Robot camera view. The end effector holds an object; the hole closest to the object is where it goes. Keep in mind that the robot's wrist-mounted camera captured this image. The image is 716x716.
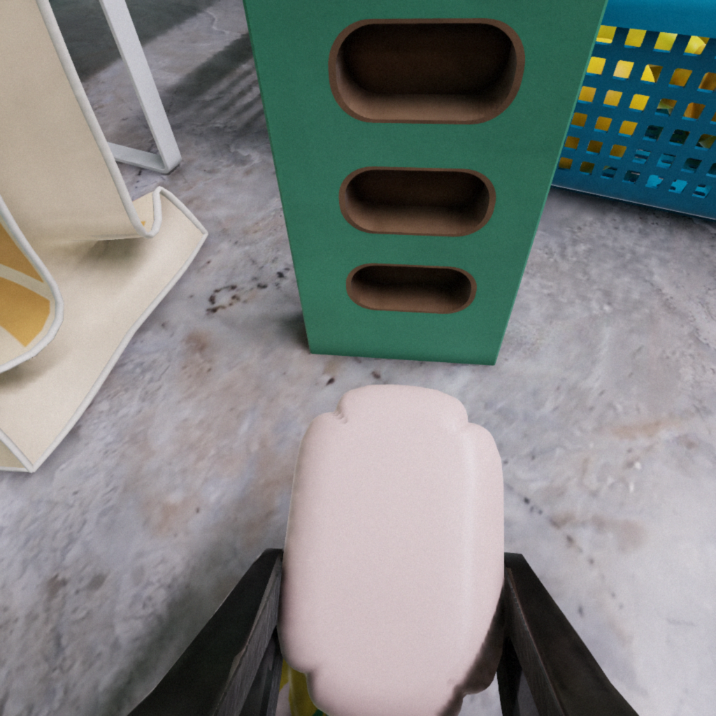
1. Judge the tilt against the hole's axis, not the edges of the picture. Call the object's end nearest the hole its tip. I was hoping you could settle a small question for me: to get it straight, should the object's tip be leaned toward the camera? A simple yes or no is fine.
No

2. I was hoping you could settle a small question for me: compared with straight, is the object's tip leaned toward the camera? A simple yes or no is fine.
Yes

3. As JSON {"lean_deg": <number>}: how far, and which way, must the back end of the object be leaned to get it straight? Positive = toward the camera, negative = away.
{"lean_deg": 17.4}
